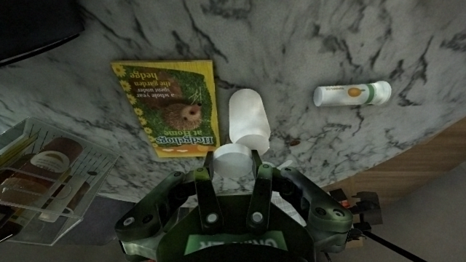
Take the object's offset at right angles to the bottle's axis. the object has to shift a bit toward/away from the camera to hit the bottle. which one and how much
toward, 10.8 mm

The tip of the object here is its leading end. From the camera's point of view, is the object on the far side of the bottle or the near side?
The far side

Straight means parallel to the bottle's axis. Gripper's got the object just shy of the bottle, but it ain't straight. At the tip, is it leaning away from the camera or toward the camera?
Away

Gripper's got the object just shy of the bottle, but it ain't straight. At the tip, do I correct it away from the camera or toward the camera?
Toward

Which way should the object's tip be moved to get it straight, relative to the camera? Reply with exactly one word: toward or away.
toward

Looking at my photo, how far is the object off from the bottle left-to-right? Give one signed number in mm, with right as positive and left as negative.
-23.1 mm

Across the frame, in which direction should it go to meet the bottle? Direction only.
right

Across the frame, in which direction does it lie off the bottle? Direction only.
left
